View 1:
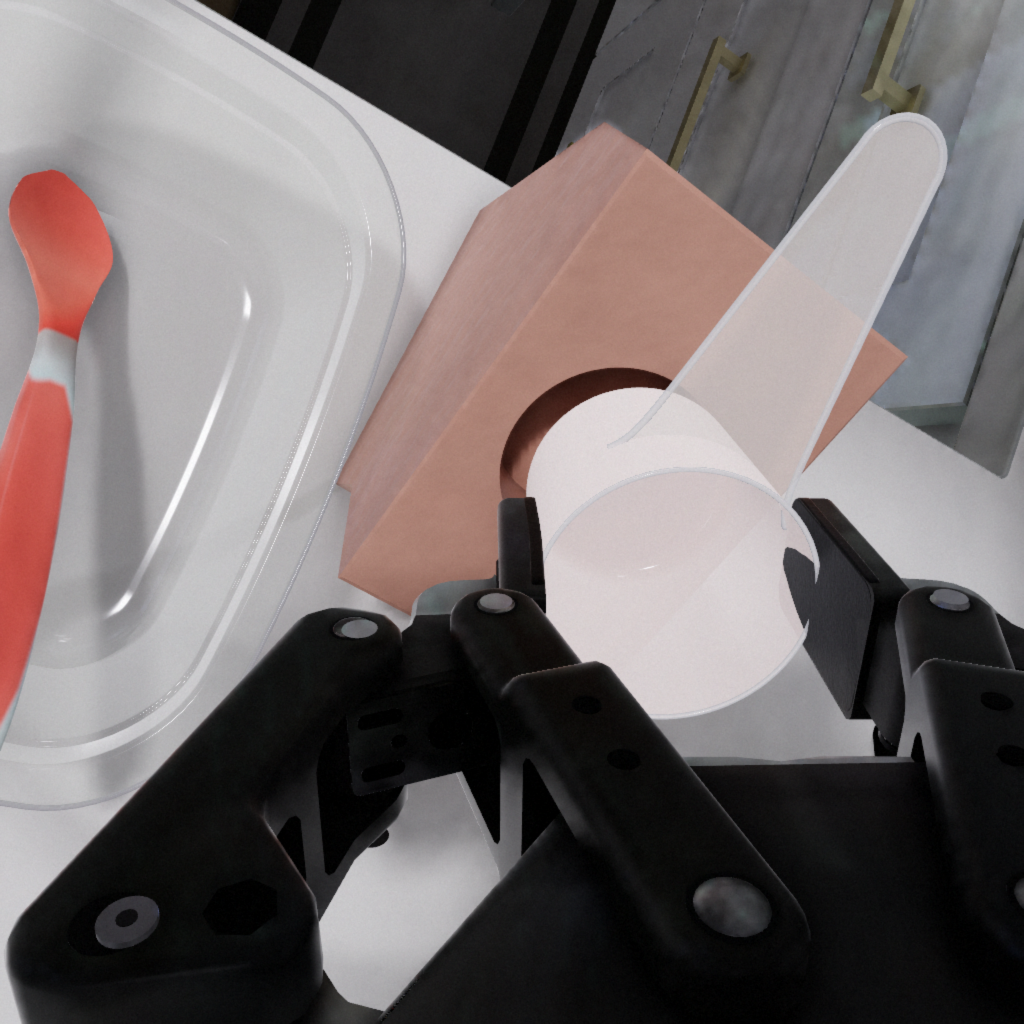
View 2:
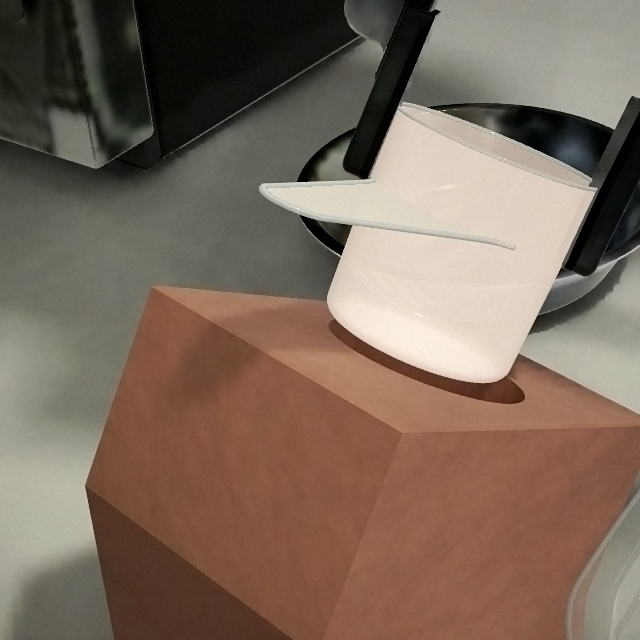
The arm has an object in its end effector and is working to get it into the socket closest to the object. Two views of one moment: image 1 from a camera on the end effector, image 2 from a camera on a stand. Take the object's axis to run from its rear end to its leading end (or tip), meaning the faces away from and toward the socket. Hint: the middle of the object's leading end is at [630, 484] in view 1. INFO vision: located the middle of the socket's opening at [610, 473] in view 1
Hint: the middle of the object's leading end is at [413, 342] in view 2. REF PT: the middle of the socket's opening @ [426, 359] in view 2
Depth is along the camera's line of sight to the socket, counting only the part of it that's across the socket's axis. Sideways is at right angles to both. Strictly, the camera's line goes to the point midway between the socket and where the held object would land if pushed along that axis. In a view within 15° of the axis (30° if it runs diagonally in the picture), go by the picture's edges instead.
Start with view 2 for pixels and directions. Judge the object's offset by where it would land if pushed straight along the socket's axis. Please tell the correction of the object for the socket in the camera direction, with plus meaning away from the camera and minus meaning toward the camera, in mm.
-1 mm
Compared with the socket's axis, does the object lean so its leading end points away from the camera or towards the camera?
away
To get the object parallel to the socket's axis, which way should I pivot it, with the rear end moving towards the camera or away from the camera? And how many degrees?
2° away
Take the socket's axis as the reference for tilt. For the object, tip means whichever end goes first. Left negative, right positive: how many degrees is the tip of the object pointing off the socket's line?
-2°
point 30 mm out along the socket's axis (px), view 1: [638, 544]
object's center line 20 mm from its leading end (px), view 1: [646, 526]
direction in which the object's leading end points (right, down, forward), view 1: [-0.04, -0.43, 0.90]
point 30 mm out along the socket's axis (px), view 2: [474, 234]
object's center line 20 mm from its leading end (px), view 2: [448, 262]
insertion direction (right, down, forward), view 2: [-0.33, 0.92, 0.21]
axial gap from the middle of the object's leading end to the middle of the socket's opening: 2 mm
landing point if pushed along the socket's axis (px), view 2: [410, 351]
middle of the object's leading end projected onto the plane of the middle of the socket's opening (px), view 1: [628, 479]
